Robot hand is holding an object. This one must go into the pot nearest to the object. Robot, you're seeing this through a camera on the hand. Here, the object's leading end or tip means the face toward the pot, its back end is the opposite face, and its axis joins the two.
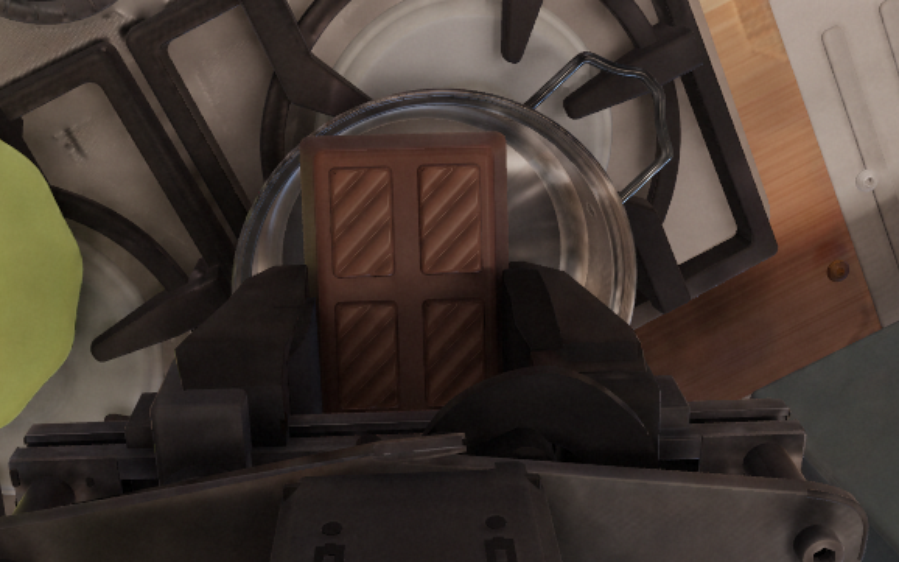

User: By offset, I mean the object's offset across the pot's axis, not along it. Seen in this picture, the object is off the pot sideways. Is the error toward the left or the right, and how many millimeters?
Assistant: Toward the left, 8.7 mm
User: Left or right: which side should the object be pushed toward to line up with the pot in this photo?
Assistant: right
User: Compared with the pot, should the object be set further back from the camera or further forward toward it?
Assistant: Further back
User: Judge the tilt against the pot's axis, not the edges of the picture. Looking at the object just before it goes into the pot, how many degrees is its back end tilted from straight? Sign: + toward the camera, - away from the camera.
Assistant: +14°
